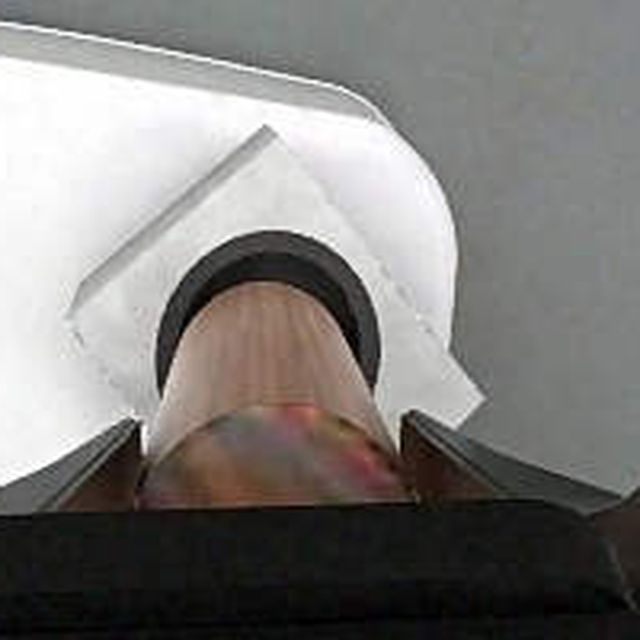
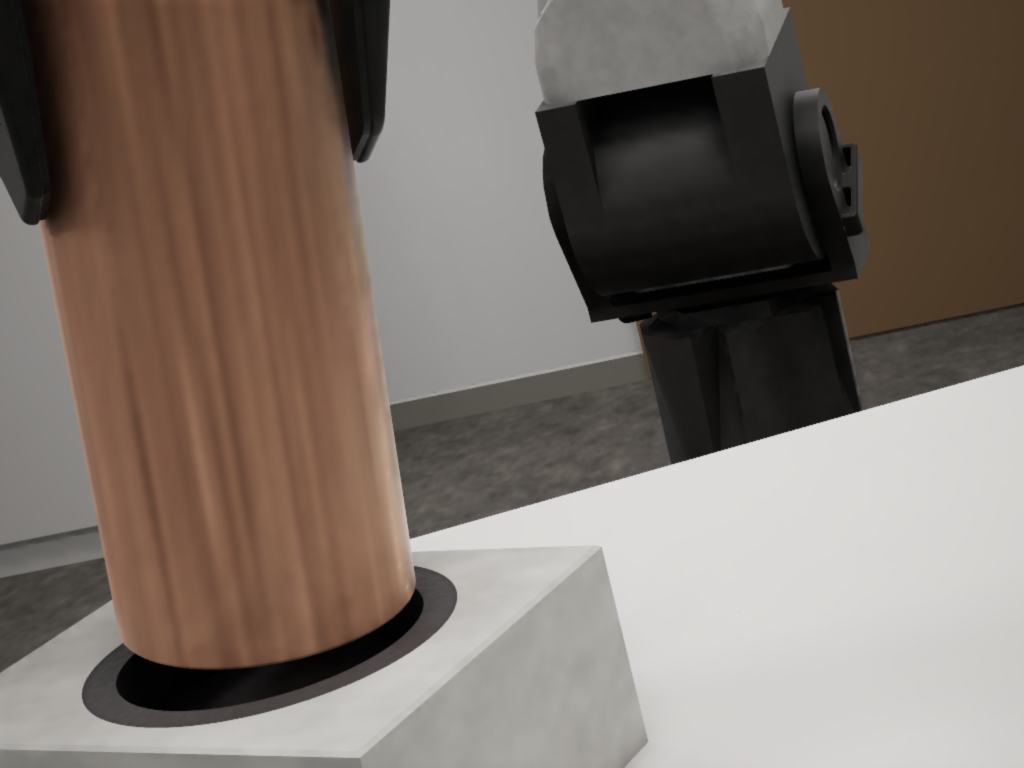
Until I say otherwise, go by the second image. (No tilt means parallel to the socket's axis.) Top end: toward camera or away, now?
toward

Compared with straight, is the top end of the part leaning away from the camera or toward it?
Toward

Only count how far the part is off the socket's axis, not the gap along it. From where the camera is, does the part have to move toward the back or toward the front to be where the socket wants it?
front

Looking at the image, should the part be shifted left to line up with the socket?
Yes

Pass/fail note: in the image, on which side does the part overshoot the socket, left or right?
Right

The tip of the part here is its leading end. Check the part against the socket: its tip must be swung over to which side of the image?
Right
